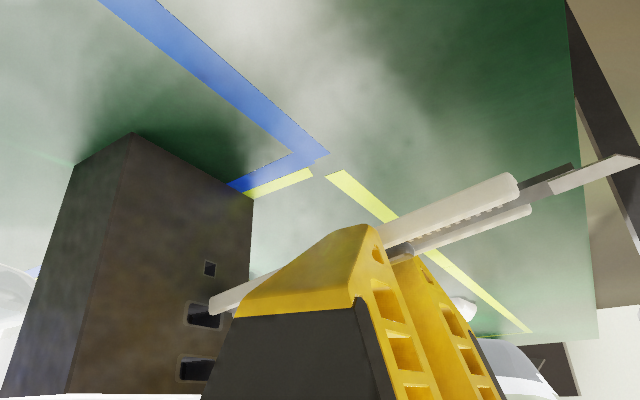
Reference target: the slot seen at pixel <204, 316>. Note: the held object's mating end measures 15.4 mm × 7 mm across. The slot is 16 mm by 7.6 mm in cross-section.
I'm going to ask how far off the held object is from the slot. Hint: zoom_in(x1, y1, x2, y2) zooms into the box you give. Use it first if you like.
zoom_in(140, 260, 260, 380)
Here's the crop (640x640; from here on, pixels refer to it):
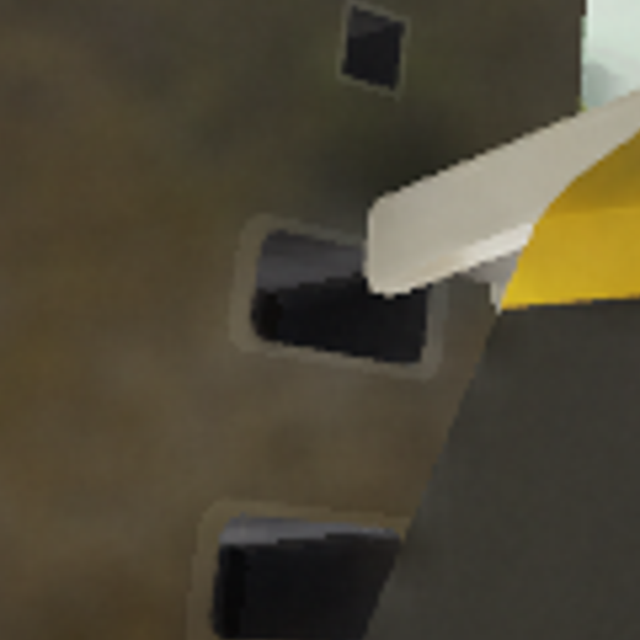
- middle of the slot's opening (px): (344, 299)
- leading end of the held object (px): (442, 263)
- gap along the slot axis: 2.1 mm
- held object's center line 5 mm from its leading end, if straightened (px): (490, 254)
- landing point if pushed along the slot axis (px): (423, 267)

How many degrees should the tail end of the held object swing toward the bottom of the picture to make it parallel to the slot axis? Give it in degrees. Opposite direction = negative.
7

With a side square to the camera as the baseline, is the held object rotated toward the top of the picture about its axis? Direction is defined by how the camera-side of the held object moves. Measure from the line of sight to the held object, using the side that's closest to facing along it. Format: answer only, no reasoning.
yes

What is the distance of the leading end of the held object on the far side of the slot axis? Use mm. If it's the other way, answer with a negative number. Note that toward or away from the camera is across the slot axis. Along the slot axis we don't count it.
7.8

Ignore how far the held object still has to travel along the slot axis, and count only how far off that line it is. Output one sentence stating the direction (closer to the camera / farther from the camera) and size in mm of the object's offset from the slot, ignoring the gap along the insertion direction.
The object is 7.8 mm farther from the camera.
